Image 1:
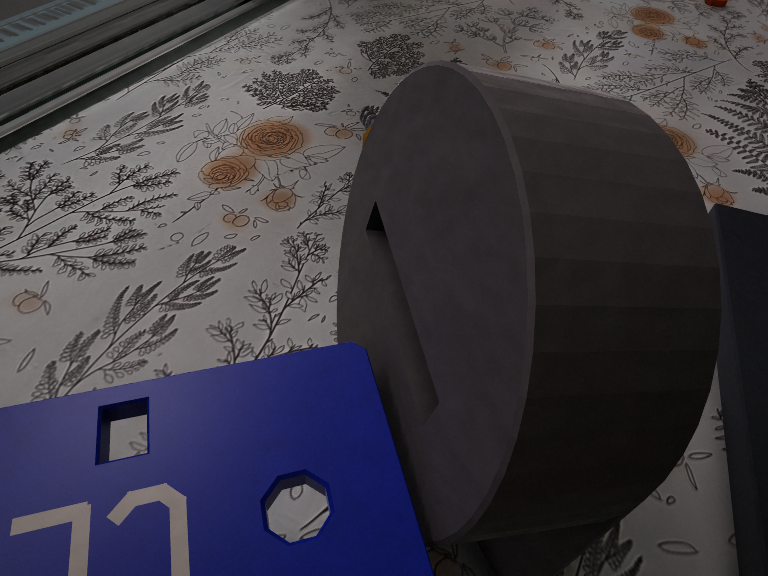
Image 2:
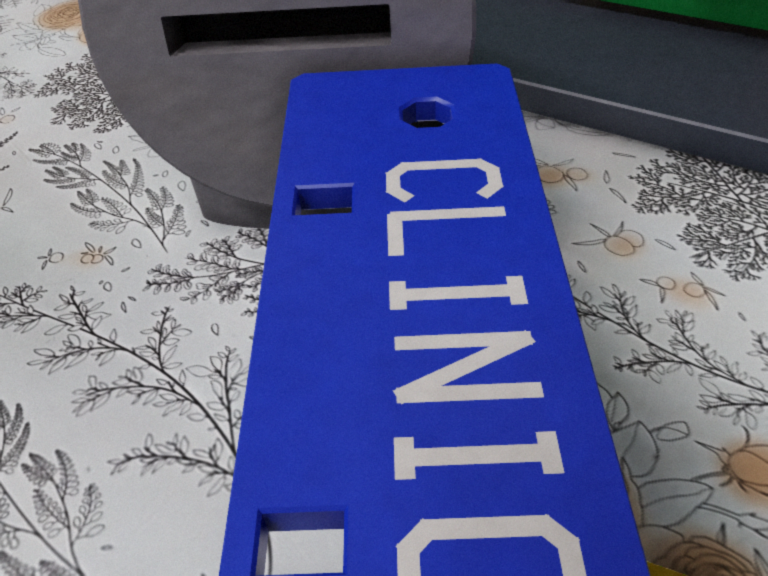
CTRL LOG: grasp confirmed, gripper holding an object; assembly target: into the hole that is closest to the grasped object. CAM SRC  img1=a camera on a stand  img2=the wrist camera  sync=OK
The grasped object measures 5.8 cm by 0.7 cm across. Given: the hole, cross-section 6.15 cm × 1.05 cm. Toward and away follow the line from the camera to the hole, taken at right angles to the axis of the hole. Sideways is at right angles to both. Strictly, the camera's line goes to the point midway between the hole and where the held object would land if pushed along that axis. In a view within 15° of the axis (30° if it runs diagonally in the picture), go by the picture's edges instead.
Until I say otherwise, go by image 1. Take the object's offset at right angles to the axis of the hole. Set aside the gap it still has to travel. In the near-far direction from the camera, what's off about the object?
It's too near the camera.
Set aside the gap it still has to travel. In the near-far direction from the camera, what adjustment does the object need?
Move it farther from the camera.
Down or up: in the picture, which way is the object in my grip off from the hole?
down
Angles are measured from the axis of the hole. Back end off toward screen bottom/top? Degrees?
Toward screen bottom, 10°
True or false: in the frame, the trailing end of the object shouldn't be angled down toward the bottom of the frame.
True
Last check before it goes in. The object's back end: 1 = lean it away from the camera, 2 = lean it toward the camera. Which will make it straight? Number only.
2
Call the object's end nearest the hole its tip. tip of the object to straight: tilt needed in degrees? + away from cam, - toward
+9°
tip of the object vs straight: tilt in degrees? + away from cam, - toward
-9°
